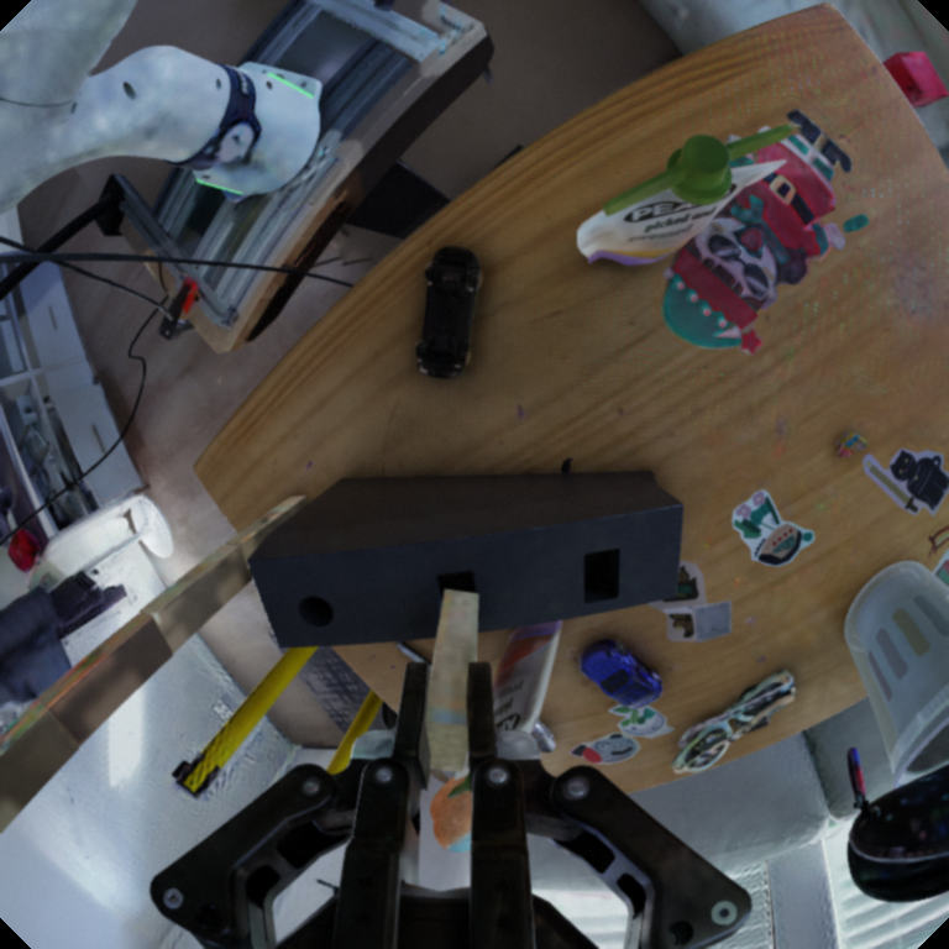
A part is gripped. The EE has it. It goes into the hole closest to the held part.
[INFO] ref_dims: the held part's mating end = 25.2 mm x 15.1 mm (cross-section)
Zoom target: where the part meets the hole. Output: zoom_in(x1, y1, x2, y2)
zoom_in(360, 490, 640, 770)
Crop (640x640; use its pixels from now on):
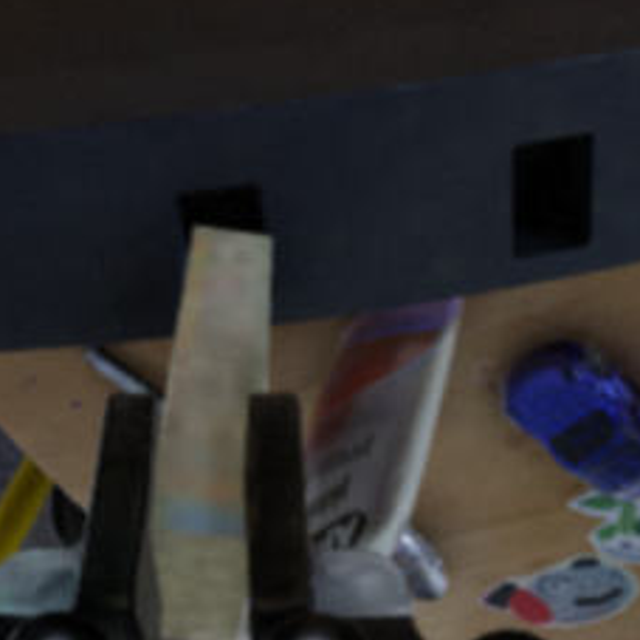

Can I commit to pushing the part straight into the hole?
No. Swing the part's back end 5° right, pivoting on its leading end. Turn it 15° counterclockwise, as seen from its back end. Then push it straight in.

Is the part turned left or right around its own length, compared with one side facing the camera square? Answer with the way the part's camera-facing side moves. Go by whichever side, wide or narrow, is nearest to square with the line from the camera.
right

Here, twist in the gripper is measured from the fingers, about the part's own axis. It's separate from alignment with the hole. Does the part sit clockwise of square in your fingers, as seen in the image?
Yes

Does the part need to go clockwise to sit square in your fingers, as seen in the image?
No
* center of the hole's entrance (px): [222, 248]
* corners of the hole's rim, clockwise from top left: [168, 194], [258, 183], [273, 297], [189, 307]
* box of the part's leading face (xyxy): [178, 223, 272, 338]
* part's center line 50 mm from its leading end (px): [204, 463]
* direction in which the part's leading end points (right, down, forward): [0.03, -0.29, 0.96]
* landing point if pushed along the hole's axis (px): [222, 248]
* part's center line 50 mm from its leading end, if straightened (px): [233, 464]
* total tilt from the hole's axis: 5°
